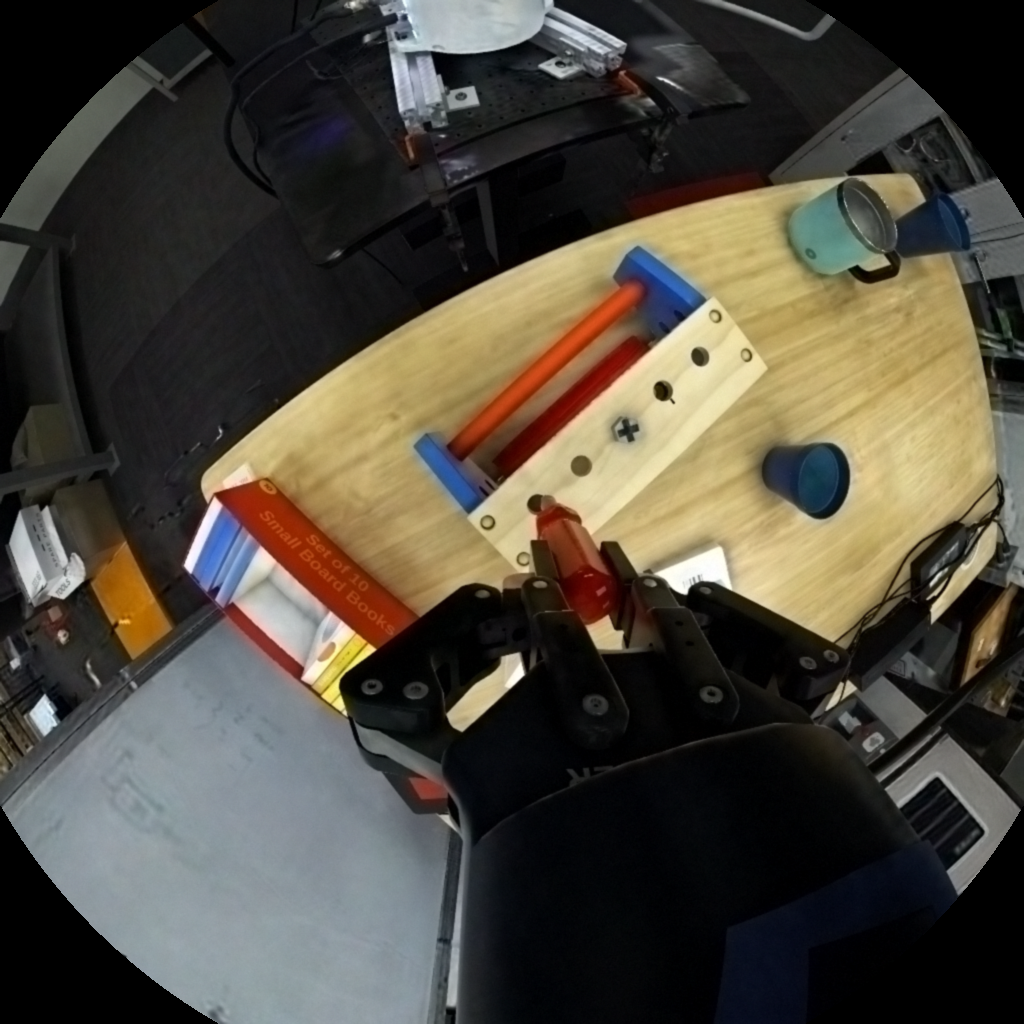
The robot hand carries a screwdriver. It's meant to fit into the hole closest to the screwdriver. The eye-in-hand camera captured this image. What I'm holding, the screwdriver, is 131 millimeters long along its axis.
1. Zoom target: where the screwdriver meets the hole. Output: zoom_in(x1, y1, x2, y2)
zoom_in(490, 450, 590, 550)
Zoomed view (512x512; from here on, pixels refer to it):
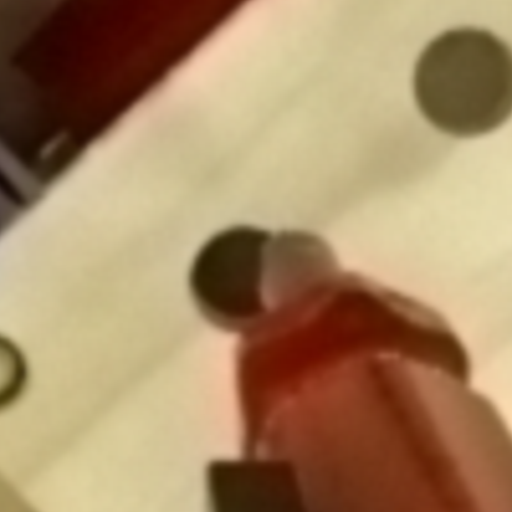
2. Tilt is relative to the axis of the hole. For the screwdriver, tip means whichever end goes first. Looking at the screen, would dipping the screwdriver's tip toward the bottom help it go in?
Yes
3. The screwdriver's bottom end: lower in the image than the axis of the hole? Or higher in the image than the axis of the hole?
Higher
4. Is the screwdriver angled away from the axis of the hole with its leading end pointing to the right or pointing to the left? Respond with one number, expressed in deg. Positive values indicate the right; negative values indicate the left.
-3
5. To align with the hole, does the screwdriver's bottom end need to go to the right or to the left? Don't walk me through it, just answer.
Left
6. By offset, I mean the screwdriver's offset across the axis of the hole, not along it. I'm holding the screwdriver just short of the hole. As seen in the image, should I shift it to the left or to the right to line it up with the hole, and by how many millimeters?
To the left, 4 mm
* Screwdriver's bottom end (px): (286, 244)
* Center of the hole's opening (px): (245, 280)
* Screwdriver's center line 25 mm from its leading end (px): (310, 304)
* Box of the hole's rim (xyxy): [191, 227, 299, 332]
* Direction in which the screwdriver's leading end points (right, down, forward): [-0.04, -0.31, 0.95]
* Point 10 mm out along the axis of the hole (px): (248, 296)
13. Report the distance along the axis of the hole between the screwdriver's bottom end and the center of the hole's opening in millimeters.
Unclear when looking along the axis: about 7 to 36 mm. A look from the side would help.
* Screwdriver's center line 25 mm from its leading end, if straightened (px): (299, 286)
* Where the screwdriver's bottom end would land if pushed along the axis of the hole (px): (279, 220)
